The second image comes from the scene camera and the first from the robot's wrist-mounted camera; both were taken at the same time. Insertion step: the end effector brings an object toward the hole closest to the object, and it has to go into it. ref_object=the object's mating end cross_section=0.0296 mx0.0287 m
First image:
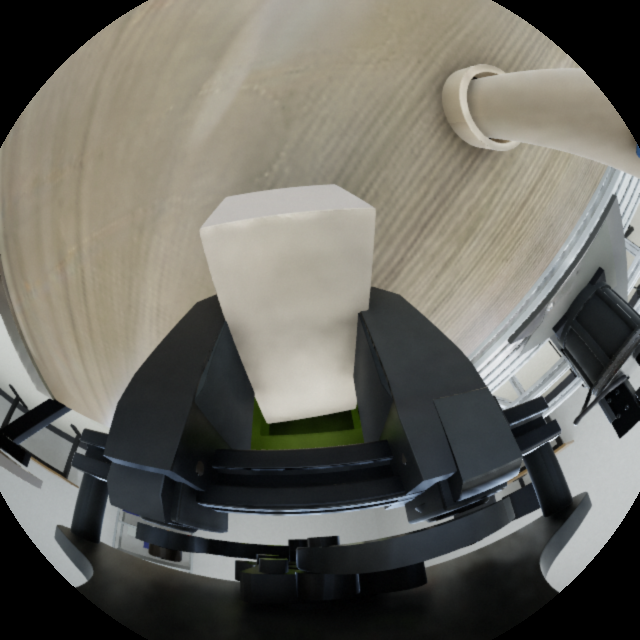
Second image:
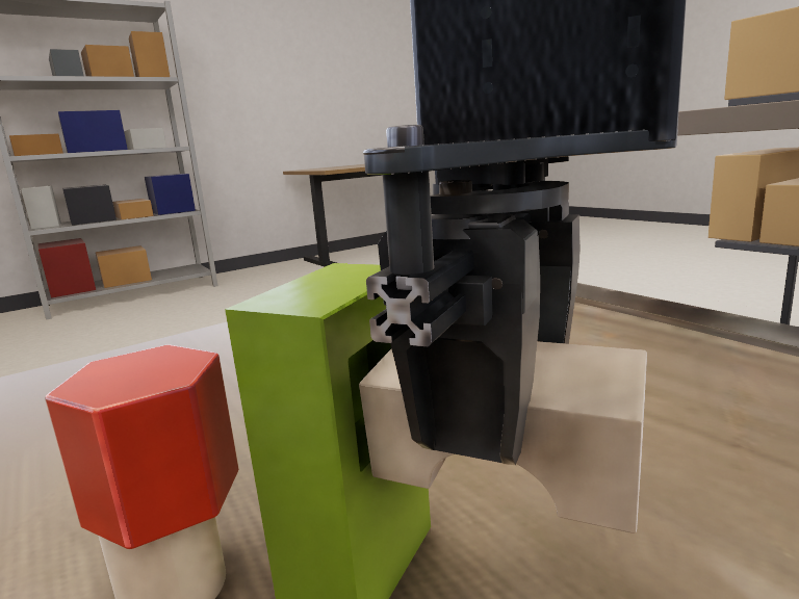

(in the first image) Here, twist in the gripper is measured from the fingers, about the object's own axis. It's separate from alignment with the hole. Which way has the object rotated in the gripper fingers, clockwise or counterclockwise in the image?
Counterclockwise

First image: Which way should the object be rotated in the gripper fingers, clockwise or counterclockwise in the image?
Clockwise

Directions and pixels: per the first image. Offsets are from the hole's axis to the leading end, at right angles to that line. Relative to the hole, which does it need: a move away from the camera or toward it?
toward

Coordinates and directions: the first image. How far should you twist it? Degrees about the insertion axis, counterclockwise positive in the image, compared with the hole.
-6

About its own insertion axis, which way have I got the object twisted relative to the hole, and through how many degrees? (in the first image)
Counterclockwise, through 6 degrees.

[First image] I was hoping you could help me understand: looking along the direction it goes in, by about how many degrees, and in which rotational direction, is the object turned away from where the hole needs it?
6° counterclockwise
